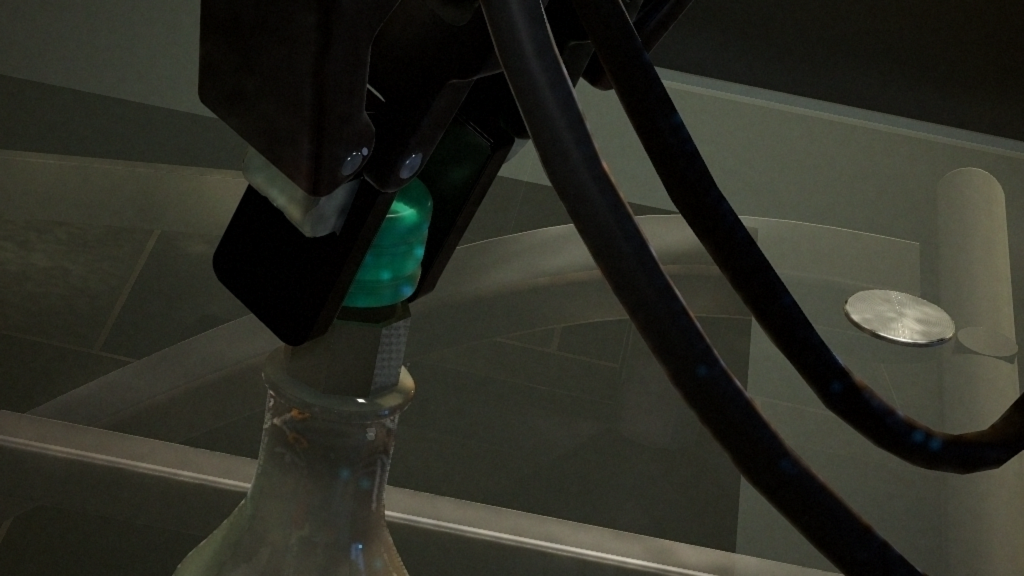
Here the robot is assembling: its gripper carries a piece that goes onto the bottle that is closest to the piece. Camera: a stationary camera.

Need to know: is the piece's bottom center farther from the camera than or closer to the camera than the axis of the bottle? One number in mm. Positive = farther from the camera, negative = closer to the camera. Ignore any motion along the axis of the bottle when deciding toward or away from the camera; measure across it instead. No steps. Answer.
-2.1
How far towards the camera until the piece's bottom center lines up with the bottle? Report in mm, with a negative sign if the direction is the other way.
-2.1
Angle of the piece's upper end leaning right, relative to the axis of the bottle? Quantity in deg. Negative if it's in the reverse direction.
1
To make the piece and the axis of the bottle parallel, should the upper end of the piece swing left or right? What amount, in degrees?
1 deg left
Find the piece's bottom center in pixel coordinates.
(342, 272)
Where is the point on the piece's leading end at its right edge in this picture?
(417, 287)
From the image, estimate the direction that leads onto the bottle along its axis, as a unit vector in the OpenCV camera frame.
[-0.18, 0.89, 0.43]
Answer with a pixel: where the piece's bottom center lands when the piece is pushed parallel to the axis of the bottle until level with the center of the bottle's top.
(337, 302)
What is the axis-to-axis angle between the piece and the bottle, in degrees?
1
